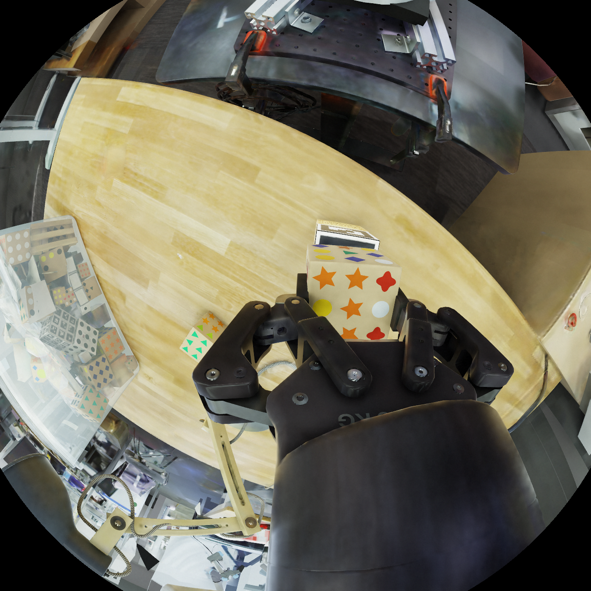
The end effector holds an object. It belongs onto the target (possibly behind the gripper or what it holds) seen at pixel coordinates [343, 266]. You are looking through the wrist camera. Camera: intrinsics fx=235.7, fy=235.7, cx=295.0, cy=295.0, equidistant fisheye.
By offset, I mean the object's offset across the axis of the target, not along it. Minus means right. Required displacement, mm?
-6.4 mm
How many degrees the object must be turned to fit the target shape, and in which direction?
3.9° clockwise
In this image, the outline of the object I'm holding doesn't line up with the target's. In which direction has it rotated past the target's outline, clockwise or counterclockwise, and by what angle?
Counterclockwise, 3.9°.
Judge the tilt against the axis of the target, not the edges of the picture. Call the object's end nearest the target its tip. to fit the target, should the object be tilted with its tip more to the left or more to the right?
right
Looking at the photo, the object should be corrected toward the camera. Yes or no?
Yes
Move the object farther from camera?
No
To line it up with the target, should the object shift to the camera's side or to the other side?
the camera's side
